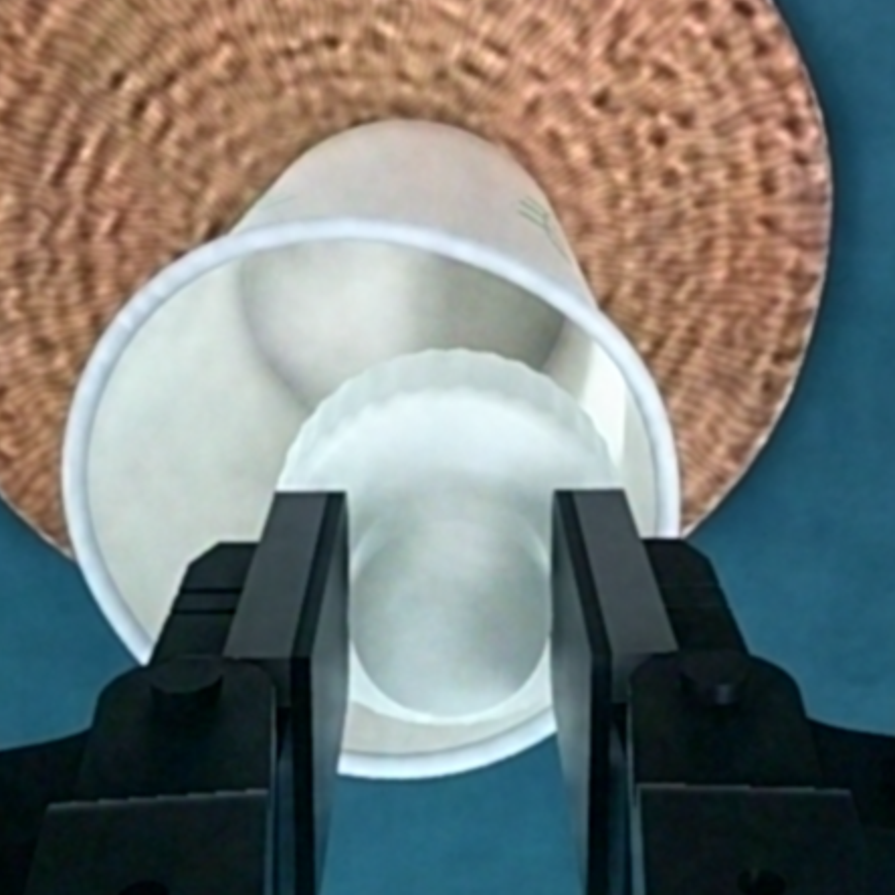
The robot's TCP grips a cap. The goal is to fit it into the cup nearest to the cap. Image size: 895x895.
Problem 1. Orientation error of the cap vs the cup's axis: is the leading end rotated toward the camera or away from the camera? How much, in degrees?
Away, 7°
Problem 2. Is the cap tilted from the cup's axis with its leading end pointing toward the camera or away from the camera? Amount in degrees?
Away, 7°
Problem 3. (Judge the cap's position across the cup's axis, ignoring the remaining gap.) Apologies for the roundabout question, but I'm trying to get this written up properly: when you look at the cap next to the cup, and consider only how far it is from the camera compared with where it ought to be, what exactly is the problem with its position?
It's too close to the camera
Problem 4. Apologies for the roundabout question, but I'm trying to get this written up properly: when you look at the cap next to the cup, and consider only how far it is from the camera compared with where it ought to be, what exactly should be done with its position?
Move it farther from the camera
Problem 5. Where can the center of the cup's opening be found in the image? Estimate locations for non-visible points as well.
(370, 515)
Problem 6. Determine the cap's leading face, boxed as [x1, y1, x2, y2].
[275, 347, 621, 675]
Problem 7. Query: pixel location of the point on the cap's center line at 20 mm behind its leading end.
(450, 590)
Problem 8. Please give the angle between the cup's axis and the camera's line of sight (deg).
28°
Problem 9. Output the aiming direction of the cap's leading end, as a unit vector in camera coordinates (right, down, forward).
[-0.05, -0.18, 0.98]
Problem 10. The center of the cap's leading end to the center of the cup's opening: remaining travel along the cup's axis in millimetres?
8.5 mm
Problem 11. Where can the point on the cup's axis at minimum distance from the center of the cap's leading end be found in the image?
(365, 551)
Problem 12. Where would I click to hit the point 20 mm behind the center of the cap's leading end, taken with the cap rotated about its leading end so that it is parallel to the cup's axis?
(447, 610)
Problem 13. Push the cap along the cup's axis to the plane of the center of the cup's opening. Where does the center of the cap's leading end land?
(450, 480)
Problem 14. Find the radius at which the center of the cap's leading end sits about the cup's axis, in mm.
10.5 mm
